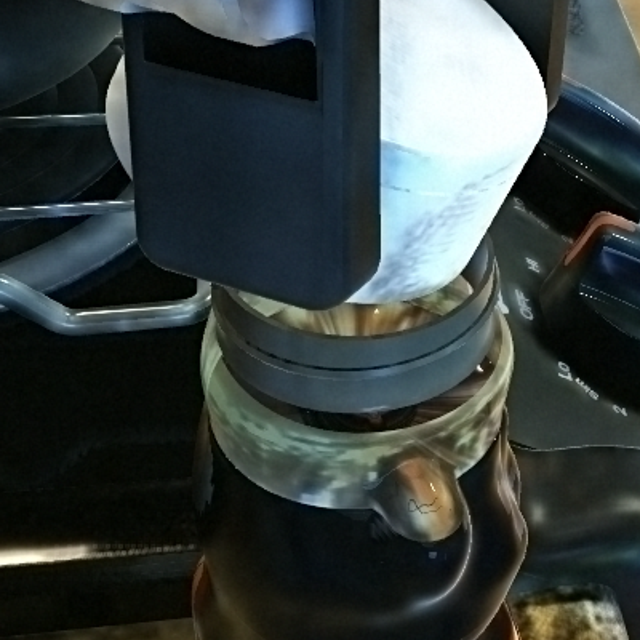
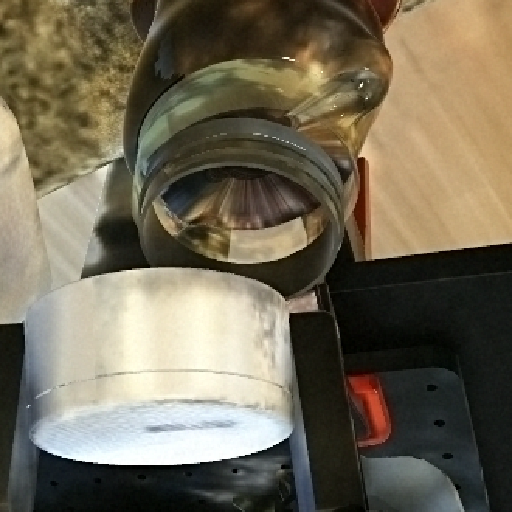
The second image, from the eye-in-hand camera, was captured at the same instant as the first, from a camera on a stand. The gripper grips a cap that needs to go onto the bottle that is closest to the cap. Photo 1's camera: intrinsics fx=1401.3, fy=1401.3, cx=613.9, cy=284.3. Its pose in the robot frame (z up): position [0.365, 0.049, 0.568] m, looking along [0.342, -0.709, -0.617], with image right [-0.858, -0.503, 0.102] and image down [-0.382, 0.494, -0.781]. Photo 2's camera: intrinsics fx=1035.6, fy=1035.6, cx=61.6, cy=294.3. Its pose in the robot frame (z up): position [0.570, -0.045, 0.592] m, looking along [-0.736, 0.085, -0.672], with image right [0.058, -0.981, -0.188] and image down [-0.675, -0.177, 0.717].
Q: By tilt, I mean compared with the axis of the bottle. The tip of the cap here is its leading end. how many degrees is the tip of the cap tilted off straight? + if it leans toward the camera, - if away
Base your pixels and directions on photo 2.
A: +22°

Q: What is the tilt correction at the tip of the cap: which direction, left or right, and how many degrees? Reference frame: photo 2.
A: Right, 11°

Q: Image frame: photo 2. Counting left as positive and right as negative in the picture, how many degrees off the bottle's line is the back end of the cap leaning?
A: -11°

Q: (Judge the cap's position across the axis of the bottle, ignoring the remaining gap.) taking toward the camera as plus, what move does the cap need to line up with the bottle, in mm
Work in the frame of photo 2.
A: +1.1 mm
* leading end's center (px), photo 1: (301, 162)
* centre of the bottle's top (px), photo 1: (357, 250)
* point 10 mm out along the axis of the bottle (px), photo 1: (356, 182)
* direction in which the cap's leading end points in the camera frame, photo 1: [-0.50, 0.68, 0.54]
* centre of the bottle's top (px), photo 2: (236, 239)
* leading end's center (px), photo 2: (154, 318)
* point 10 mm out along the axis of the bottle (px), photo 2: (232, 282)
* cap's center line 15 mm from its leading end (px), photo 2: (159, 411)
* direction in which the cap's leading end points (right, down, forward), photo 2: [-0.01, -0.93, 0.37]
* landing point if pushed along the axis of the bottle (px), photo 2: (169, 235)
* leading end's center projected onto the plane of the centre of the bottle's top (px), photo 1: (307, 302)
